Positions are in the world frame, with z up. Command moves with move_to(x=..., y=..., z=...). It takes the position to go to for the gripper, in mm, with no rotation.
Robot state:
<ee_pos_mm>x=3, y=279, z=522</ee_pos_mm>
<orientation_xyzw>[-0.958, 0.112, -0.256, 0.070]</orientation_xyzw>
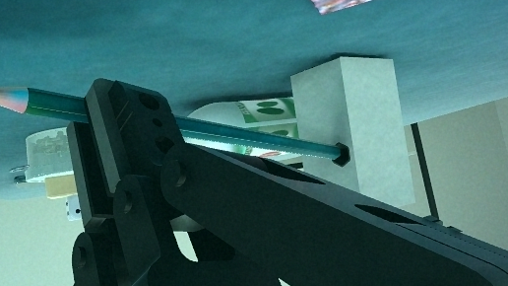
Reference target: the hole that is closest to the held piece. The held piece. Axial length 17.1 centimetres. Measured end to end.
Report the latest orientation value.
[-0.958, 0.112, -0.256, 0.070]
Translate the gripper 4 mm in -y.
move_to(x=3, y=275, z=522)
